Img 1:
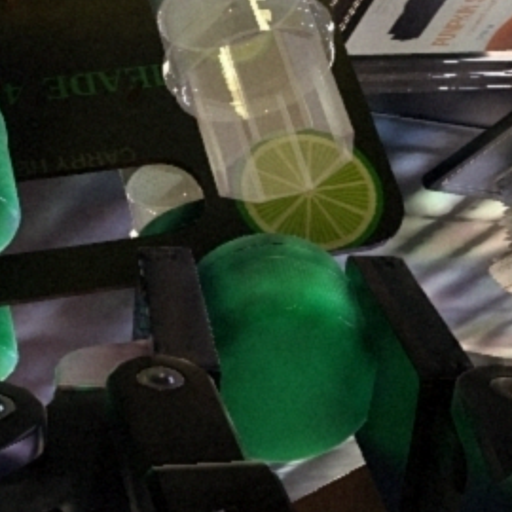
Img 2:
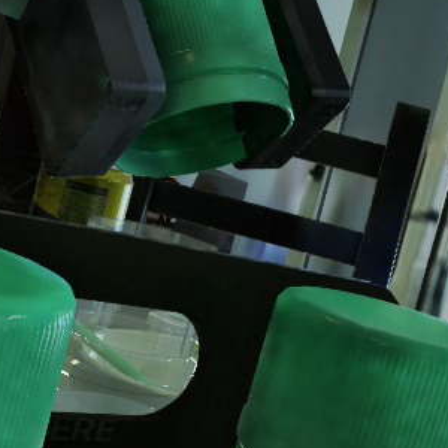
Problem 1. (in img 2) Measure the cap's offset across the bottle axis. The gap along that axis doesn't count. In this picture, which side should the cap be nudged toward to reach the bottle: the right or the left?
It should be nudged toward the left.

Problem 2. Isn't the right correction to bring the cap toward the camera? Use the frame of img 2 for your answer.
No

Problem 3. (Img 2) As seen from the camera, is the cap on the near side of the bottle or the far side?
near

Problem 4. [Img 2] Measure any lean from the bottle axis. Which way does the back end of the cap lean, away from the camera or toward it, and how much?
Away from the camera, 24 degrees.

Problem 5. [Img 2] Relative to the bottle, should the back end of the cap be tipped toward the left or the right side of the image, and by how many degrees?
Toward the right side, 27 degrees

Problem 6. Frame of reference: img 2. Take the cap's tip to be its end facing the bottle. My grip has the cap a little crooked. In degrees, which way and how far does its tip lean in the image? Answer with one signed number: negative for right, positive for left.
-27°
